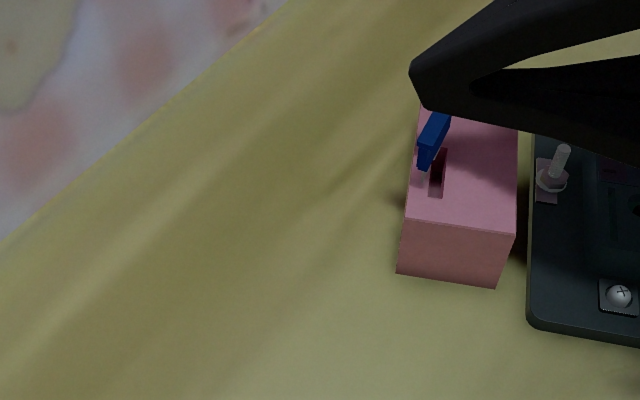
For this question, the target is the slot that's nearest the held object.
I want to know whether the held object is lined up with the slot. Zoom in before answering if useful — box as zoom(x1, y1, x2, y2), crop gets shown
zoom(360, 90, 500, 230)
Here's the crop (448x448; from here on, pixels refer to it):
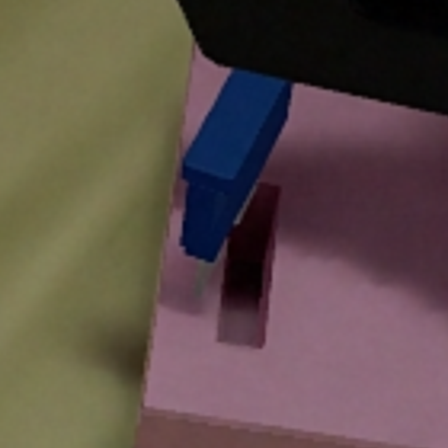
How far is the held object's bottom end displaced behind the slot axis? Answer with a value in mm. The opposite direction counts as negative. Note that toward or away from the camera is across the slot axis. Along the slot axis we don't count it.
1.7
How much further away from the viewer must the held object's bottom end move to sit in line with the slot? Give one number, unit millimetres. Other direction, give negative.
-1.7
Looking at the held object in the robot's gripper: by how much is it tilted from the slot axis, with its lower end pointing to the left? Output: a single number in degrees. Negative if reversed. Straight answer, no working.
-1.4
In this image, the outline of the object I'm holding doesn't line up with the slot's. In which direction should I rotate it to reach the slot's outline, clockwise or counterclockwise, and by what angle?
Counterclockwise, 15.5°.
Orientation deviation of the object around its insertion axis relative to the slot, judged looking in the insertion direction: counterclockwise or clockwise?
clockwise
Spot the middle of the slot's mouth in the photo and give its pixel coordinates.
(249, 261)
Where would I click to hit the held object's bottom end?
(225, 241)
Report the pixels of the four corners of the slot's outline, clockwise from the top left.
(235, 179), (281, 185), (264, 349), (215, 342)
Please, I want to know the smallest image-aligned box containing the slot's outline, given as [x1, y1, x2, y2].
[215, 179, 281, 349]
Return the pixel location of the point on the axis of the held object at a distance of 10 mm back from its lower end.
(237, 162)
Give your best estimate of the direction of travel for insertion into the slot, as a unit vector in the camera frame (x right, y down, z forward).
[0.00, 0.61, 0.79]
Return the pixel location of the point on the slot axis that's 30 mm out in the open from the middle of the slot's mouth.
(302, 7)
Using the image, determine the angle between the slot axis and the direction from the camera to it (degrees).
40.9
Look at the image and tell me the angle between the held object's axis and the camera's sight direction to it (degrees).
41.3
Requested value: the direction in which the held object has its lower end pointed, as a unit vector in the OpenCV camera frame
[0.02, 0.61, 0.79]
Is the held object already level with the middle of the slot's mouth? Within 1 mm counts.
Yes
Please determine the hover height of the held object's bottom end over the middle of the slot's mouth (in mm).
0.1
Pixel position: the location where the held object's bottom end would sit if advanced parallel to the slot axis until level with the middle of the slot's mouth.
(225, 242)
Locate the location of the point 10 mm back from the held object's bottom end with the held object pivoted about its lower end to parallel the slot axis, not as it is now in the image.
(240, 163)
